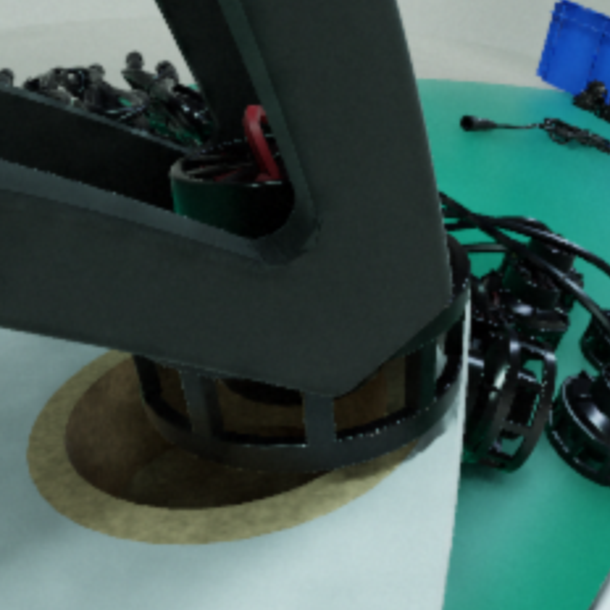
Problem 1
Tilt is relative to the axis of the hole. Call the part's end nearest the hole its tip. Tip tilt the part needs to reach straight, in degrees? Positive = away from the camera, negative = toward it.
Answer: -3°

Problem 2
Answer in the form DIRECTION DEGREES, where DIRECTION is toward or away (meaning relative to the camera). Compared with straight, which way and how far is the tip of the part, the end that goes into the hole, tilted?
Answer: away 3

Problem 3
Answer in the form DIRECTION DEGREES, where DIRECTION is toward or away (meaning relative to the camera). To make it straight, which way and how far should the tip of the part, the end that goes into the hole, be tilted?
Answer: toward 3

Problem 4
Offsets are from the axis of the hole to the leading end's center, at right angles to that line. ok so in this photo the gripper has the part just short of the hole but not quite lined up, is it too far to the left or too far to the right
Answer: too far to the right
